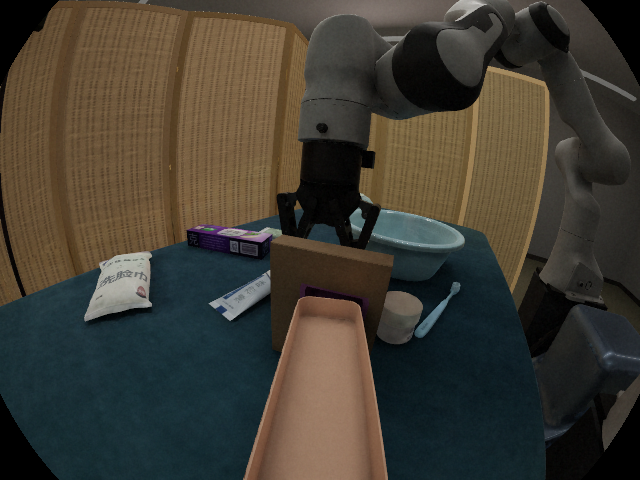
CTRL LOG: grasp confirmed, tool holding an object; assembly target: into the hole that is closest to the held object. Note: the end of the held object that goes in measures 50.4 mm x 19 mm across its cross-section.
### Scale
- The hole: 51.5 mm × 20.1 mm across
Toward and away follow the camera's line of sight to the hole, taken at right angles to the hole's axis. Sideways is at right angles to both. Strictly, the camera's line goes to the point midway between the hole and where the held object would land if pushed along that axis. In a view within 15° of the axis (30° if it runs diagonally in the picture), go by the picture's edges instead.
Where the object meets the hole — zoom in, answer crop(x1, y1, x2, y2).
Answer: crop(140, 210, 410, 480)
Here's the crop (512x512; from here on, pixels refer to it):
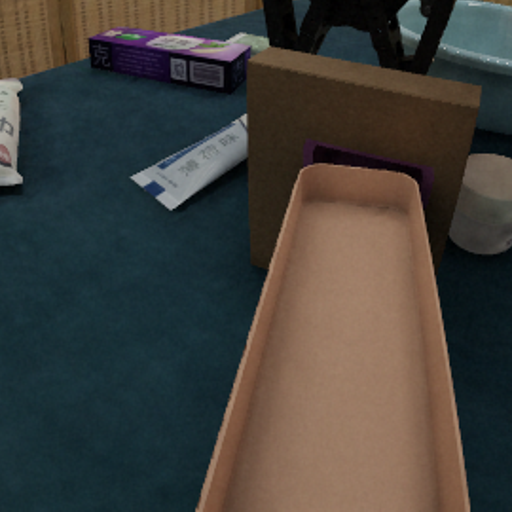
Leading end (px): (357, 184)
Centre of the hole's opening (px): (365, 175)
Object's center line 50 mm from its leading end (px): (352, 256)
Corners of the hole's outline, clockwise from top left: (313, 143), (424, 169), (416, 205), (311, 179)
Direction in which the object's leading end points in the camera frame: [0.06, -0.23, 0.97]
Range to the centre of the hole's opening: 21.2 cm
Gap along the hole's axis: 11.8 mm
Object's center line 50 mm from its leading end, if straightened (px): (315, 259)
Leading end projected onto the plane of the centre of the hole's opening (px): (364, 171)

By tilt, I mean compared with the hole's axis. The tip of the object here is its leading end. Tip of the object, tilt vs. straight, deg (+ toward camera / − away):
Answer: -10°

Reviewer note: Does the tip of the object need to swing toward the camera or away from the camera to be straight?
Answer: The tip needs to swing 10° toward the camera.

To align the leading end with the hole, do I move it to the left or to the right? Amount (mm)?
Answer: Right, 1.2 mm

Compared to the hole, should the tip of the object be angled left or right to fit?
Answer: Right.

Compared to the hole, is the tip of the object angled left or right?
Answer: Left.

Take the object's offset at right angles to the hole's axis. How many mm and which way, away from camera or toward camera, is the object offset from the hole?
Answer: 2.0 mm toward the camera.

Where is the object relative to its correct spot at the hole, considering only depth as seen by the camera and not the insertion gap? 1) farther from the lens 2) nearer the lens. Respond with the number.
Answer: 2
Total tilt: 16°
